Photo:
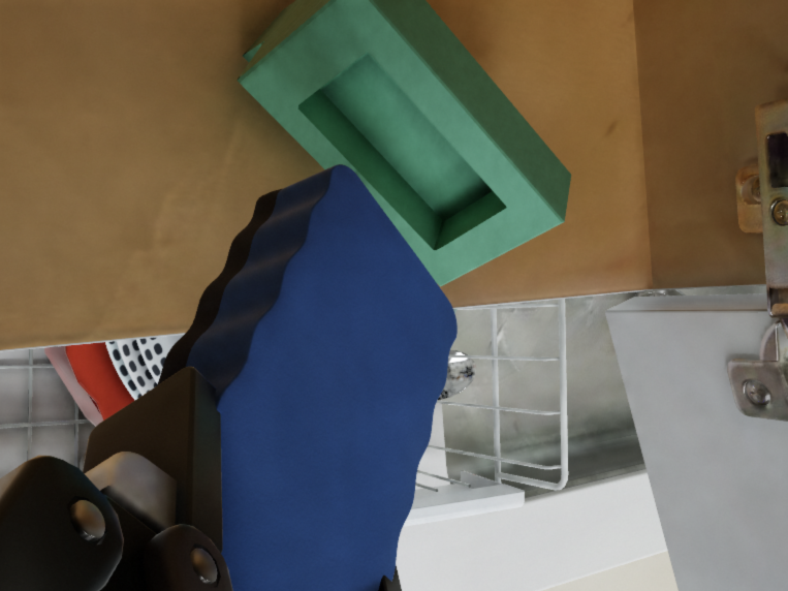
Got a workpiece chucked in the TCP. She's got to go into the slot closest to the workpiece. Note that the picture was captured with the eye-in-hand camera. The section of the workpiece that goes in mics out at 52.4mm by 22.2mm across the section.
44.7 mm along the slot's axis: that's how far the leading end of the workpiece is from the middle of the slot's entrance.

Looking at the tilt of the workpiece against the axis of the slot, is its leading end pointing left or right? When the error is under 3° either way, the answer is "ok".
ok
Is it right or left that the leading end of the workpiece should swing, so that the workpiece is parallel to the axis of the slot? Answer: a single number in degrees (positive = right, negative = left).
-0.7
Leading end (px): (368, 253)
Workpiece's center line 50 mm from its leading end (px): (300, 419)
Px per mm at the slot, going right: 3.7
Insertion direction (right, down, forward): [0.23, -0.66, 0.71]
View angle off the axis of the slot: 35.9°
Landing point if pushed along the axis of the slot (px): (409, 148)
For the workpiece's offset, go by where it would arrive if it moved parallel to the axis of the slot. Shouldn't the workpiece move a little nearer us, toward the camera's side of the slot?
No
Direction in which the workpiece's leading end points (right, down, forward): [0.24, -0.67, 0.70]
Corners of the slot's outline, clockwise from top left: (295, 107), (367, 51), (509, 209), (434, 251)
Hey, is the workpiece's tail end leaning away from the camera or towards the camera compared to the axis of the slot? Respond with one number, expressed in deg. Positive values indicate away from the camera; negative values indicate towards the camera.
1.3
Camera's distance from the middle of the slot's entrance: 24.5 cm
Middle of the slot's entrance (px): (403, 159)
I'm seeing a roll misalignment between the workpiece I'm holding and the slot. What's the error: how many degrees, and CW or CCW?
9.8° CW
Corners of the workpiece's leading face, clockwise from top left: (272, 192), (349, 160), (458, 310), (383, 332)
